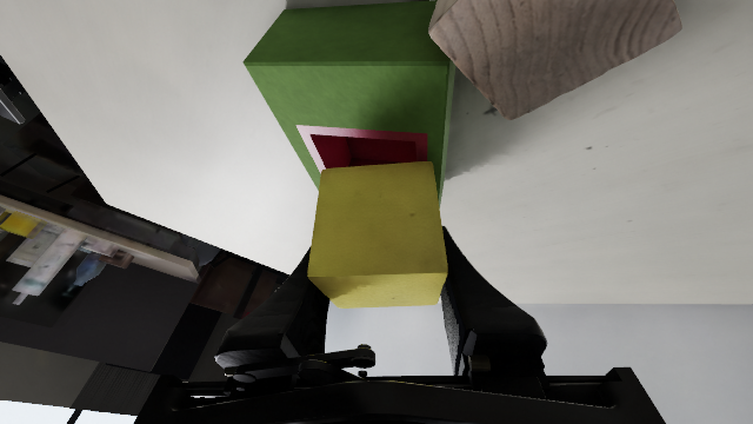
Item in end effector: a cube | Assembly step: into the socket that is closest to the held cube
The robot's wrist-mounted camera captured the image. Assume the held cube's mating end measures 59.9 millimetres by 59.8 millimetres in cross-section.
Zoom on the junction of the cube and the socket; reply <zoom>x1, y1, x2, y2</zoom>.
<zoom>220, 40, 500, 320</zoom>
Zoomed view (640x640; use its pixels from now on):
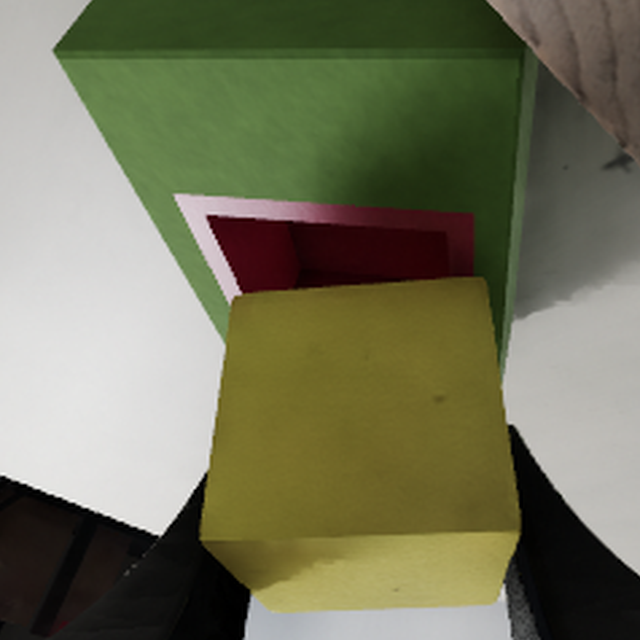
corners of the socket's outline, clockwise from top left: (202, 214), (447, 231), (453, 375), (269, 352)
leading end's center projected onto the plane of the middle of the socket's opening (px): (377, 323)
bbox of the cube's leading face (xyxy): [230, 274, 486, 417]
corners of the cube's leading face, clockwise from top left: (230, 293), (486, 274), (473, 406), (282, 417)
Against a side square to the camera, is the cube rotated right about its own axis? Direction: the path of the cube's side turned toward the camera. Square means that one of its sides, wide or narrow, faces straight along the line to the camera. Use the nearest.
no
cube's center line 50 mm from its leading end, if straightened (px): (317, 533)
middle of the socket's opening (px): (341, 303)
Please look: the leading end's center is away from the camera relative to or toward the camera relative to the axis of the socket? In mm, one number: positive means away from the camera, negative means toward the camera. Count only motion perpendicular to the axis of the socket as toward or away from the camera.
4
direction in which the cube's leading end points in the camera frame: [0.00, -0.85, 0.53]
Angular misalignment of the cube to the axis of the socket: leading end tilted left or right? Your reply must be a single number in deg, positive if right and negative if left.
-13.4
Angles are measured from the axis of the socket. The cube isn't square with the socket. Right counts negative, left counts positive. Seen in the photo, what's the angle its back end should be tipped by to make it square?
13.4°
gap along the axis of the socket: 12 mm
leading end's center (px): (367, 357)
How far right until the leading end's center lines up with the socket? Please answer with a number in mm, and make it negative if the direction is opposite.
-11
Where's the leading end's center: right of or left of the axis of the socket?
right
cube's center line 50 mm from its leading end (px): (370, 535)
